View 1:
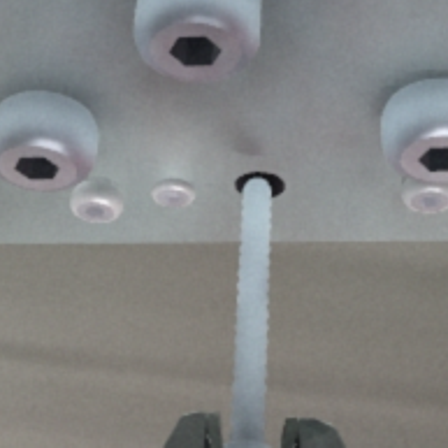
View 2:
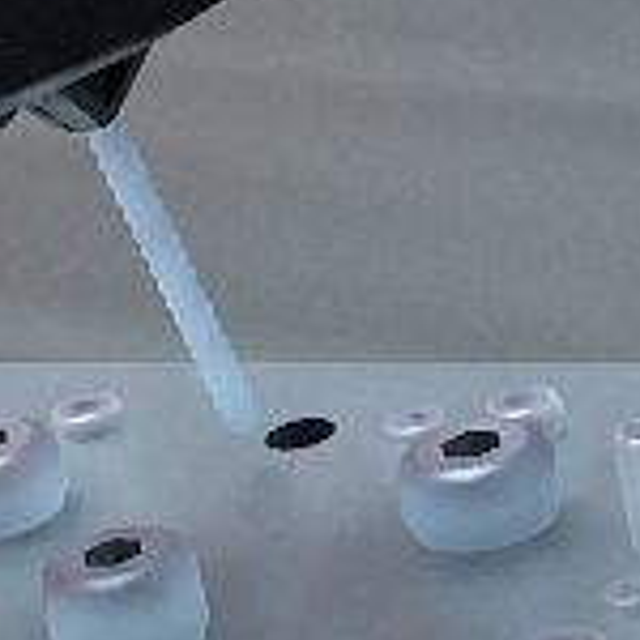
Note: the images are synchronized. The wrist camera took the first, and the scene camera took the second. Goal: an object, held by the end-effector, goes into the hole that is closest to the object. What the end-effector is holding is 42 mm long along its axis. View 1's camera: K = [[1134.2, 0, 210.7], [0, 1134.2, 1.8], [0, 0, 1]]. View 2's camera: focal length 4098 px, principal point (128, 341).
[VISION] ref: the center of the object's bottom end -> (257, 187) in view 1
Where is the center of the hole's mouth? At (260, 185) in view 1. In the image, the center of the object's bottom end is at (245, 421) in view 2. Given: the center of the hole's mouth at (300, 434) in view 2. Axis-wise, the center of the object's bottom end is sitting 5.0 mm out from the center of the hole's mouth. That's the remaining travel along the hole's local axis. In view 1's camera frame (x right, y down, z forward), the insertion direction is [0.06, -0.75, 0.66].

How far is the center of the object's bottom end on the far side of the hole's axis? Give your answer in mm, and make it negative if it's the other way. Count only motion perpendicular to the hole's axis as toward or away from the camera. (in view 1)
-7.6
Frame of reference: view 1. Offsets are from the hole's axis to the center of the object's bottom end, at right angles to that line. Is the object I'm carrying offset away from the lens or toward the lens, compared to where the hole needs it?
It's offset toward the lens.
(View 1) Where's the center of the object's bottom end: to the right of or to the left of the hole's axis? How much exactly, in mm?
0.3 mm left
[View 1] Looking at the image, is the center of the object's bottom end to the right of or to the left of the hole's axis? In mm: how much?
0.3 mm left
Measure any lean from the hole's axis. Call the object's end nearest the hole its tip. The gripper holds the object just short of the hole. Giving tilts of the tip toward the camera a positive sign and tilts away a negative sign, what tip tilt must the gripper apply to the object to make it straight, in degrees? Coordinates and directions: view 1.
+17.9°
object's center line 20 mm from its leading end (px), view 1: (252, 318)
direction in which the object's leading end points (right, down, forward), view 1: [0.06, -0.51, 0.86]
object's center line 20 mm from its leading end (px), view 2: (158, 240)
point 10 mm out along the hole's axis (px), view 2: (276, 326)
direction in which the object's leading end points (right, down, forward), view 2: [0.36, 0.73, 0.58]
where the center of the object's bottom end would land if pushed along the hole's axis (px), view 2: (257, 475)
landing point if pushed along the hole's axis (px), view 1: (258, 150)
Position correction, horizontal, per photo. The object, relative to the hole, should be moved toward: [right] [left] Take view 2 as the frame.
Right
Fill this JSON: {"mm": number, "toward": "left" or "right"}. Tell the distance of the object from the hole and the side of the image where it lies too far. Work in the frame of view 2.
{"mm": 4.2, "toward": "left"}
